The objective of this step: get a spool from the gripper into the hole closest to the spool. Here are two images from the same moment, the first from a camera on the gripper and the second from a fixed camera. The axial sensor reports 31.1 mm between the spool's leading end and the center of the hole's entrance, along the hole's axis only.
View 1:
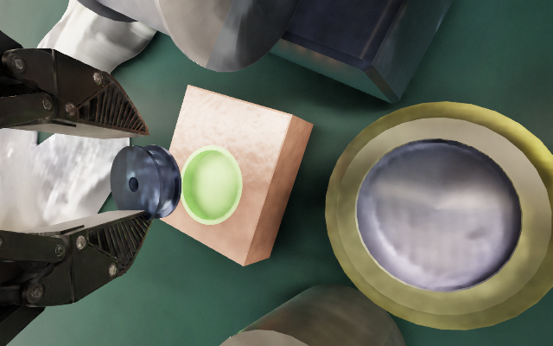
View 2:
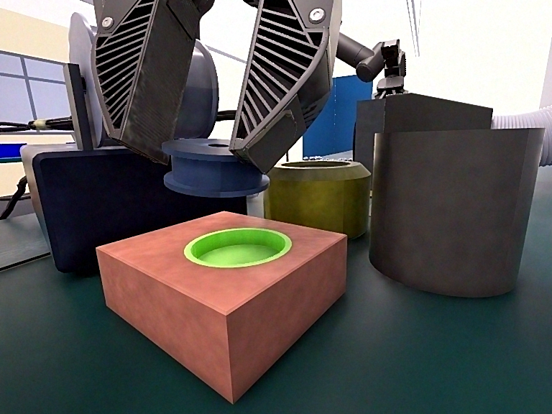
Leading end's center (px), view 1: [155, 181]
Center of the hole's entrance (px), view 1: [209, 184]
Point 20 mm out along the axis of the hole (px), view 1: [186, 184]
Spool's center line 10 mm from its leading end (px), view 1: [140, 183]
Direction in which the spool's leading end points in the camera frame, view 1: [0.53, -0.08, 0.85]
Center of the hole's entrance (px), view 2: [239, 244]
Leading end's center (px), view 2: [218, 181]
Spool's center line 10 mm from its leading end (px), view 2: [218, 156]
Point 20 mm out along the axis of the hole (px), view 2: [236, 202]
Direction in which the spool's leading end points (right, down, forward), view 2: [-0.07, 0.94, 0.34]
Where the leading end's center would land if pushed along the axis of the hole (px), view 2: [224, 254]
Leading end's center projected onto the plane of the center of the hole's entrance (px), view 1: [193, 183]

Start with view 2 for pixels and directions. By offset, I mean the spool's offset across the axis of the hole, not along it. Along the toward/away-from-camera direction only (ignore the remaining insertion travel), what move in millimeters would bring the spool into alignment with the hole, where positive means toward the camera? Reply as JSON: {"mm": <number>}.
{"mm": -10}

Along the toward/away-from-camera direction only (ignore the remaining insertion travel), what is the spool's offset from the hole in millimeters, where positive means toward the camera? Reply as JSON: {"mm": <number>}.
{"mm": 10}

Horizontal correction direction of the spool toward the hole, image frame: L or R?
R

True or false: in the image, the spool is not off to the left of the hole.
False

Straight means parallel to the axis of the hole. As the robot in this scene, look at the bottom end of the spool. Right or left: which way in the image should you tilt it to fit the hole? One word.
right

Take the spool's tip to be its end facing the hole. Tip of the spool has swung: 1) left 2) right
1

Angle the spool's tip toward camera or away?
toward

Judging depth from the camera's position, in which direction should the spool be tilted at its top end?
Away from the camera's position

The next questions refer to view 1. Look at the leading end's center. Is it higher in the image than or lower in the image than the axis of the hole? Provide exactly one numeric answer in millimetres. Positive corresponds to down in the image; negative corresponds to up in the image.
-1

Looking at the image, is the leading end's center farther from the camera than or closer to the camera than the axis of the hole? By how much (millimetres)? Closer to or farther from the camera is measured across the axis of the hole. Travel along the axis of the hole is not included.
Farther, 12 mm
